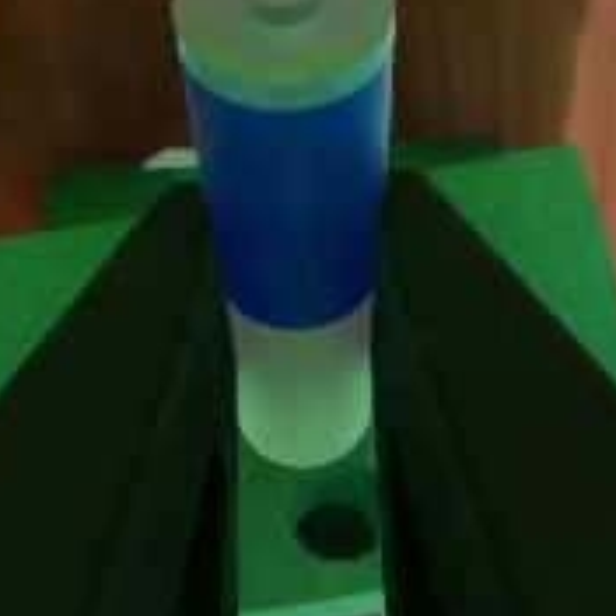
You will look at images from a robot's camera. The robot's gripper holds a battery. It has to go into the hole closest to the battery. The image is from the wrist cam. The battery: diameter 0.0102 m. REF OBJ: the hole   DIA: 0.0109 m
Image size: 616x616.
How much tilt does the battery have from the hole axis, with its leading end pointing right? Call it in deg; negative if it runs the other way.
0

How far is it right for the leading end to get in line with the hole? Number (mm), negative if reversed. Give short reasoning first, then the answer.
Leading end at (303, 409), hole at (340, 509)
Gap along the axis ≈ 33.1 mm
Pushed straight in, it lands at (304, 486)
Its miss has a component of 35.3 px left
Scale that way ≈ 9.51 px/mm
Offset = 35.3 / 9.51 = 3.7 mm
So: 3.7

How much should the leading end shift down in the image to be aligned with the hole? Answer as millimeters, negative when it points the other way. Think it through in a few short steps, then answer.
Leading end at (303, 409), hole at (340, 509)
Gap along the axis ≈ 33.1 mm
Pushed straight in, it lands at (304, 486)
Its miss has a component of 24.7 px up in the image
Scale that way ≈ 9.23 px/mm
Offset = 24.7 / 9.23 = 2.7 mm
So: 2.7

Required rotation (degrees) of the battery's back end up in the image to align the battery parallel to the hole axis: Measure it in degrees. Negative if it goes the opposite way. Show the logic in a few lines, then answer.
Leading end at (303, 409)
30 mm back along its center line: (293, 180)
If it were straight, that would be at (301, 267)
The difference has a component of 90.4 px up in the image
At about 16.89 px/mm, that's 90.4 / 16.89 = 5.4 mm
Its back end leans asin(5.4 / 30) = 10° that way, so its leading end points down in the image
So: -10
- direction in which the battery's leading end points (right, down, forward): [0.11, 0.62, 0.78]
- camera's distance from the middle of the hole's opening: 12.0 cm
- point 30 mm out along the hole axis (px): (351, 449)
